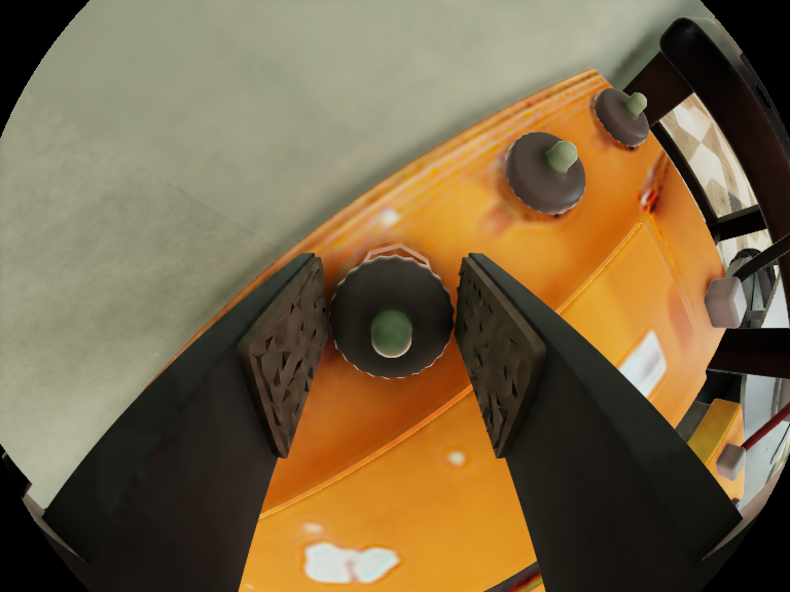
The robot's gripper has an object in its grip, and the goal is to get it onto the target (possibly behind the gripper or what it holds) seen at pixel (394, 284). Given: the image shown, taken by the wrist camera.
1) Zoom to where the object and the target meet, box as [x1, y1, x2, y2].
[260, 210, 510, 460]
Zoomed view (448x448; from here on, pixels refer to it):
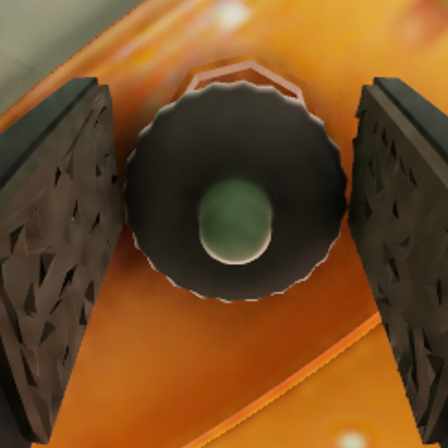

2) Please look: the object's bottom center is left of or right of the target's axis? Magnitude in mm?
left, 0.7 mm

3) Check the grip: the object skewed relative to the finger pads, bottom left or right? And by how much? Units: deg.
0 deg

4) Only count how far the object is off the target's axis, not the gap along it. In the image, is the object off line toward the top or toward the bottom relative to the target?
Toward the bottom

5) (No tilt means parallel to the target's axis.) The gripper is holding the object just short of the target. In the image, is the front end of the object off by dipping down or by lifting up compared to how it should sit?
up

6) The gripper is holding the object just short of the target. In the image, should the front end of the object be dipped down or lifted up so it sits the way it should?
down

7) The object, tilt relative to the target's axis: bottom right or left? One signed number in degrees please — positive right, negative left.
-1

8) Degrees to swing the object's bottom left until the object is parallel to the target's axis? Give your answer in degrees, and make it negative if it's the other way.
-1
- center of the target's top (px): (240, 132)
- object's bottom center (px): (235, 186)
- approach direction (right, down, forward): [0.01, 0.07, 1.00]
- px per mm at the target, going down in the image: 5.4
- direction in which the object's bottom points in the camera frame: [-0.01, -0.20, 0.98]
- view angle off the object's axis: 15 deg

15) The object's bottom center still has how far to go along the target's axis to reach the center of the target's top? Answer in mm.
Can't tell exactly when looking along the axis: probably 4 to 15 mm. A look from the side would settle it.
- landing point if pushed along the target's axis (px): (236, 186)
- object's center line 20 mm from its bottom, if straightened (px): (232, 185)
